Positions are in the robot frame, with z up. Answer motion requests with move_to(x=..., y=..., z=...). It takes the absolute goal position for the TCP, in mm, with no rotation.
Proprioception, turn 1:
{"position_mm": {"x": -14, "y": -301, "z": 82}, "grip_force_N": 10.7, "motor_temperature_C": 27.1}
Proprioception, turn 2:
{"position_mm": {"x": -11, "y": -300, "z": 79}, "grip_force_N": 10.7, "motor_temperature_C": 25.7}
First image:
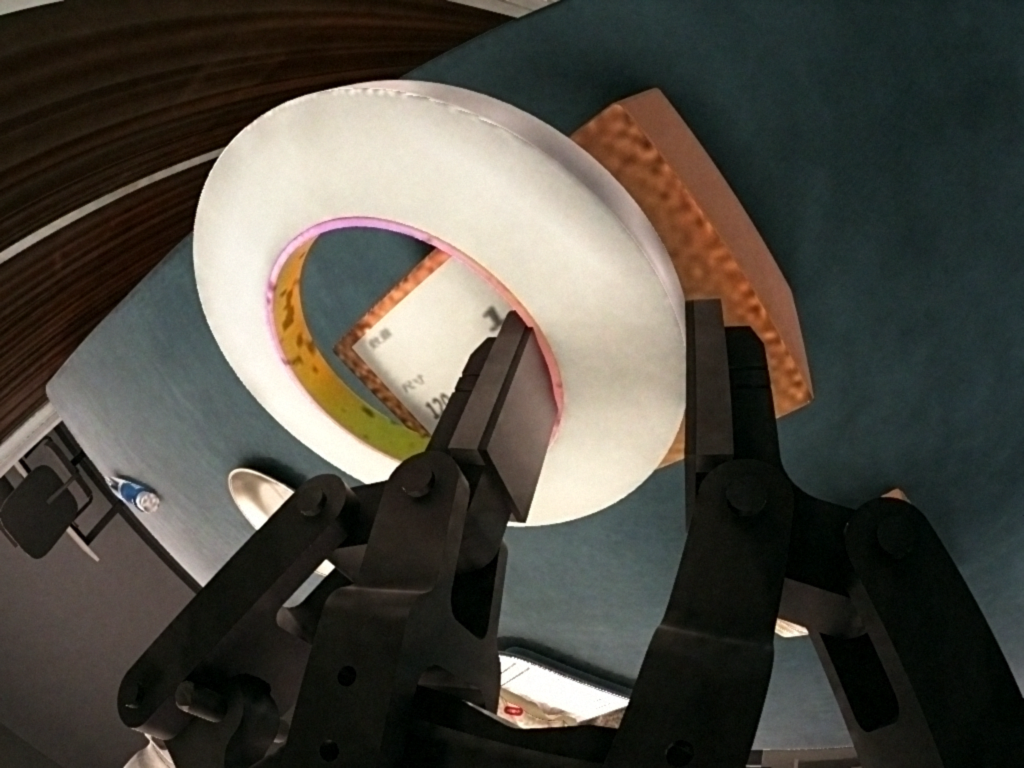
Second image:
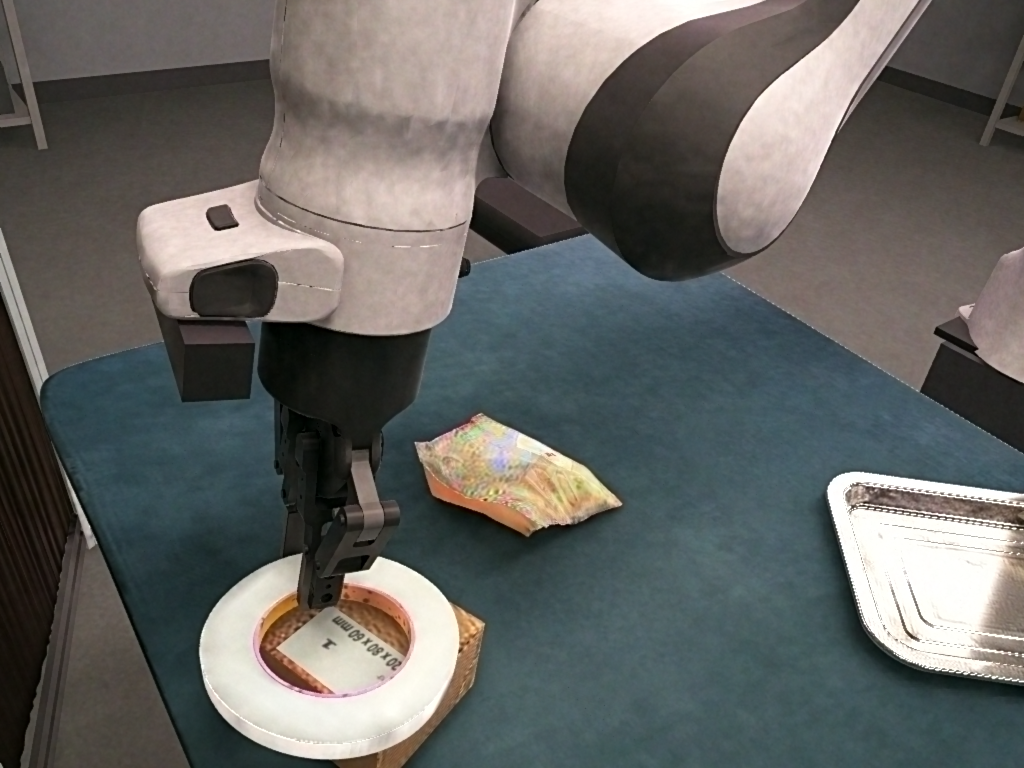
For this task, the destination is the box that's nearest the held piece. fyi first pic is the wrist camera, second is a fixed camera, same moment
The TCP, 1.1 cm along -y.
move_to(x=-11, y=-311, z=79)
